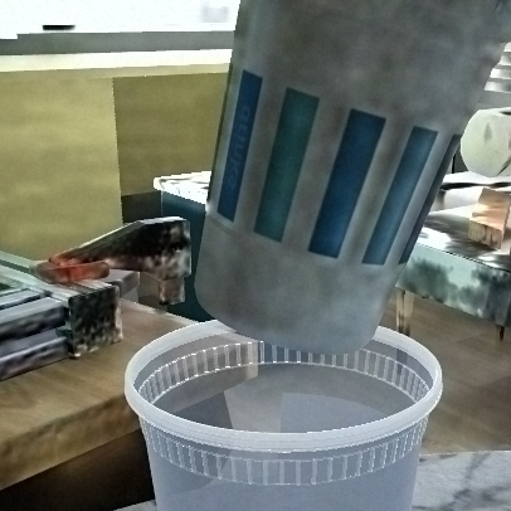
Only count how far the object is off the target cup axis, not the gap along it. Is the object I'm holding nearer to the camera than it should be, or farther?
It's farther than it should be.

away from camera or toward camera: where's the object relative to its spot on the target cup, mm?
away from camera, 5.9 mm

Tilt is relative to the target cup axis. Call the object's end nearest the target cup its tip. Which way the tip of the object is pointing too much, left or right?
It points too much to the left.

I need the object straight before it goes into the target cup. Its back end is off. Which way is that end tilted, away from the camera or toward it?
Away from the camera.

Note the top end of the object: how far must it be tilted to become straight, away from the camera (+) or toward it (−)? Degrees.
-2°

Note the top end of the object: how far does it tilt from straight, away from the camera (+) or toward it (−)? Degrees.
2°

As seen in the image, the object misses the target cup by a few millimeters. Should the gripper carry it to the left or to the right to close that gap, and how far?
To the right, 1.2 mm

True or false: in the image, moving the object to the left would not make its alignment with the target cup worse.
False

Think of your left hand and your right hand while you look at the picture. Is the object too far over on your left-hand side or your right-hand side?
It's too far over on the left-hand side.
